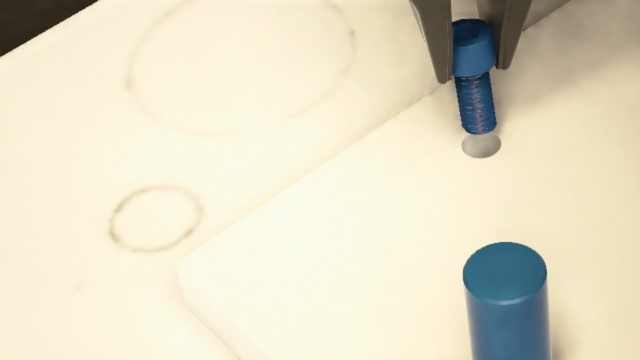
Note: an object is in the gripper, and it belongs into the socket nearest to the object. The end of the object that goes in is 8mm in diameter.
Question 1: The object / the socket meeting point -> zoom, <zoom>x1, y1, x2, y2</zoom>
<zoom>370, 0, 580, 210</zoom>
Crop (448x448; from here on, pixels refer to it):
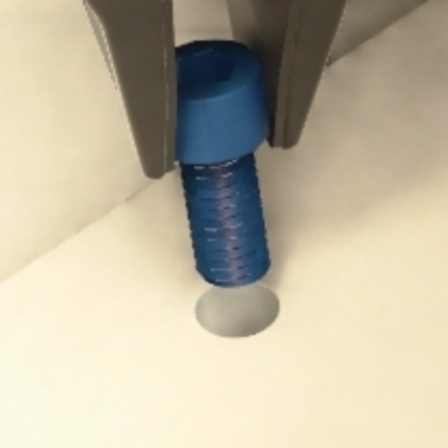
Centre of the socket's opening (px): (237, 307)
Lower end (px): (233, 267)
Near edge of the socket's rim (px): (239, 336)
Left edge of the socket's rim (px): (195, 311)
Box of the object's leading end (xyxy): [196, 246, 270, 288]
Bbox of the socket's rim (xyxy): [195, 278, 279, 336]
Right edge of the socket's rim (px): (279, 303)
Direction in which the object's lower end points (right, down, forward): [0.18, 0.81, 0.56]
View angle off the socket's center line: 46.3°
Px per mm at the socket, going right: 9.1
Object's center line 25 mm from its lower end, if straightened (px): (217, 92)
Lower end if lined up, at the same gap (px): (233, 265)
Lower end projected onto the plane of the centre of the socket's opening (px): (237, 309)

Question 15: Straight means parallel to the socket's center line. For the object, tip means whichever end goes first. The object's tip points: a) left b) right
b

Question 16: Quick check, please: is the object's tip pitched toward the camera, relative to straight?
Yes

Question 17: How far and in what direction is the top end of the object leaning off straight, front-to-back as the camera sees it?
9.9° away from the camera
